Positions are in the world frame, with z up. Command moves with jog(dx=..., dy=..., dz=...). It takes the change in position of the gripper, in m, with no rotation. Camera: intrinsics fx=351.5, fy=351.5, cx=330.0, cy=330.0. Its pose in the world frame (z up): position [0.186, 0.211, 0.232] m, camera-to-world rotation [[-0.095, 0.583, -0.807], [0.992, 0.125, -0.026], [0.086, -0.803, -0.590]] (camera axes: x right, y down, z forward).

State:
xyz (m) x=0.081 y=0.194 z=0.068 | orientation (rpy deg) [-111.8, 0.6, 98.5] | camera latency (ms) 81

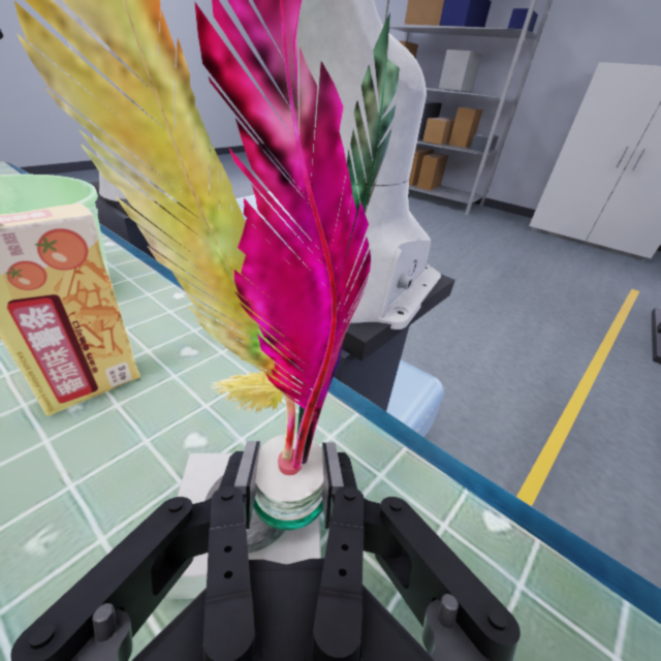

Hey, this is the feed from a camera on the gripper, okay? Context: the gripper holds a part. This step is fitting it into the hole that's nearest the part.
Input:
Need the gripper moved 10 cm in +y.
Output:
jog(dx=0.000, dy=0.100, dz=0.000)

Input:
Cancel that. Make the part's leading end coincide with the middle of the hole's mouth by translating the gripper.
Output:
jog(dx=0.002, dy=-0.023, dz=-0.017)

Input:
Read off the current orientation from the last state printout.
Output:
[-111.8, 0.6, 98.5]
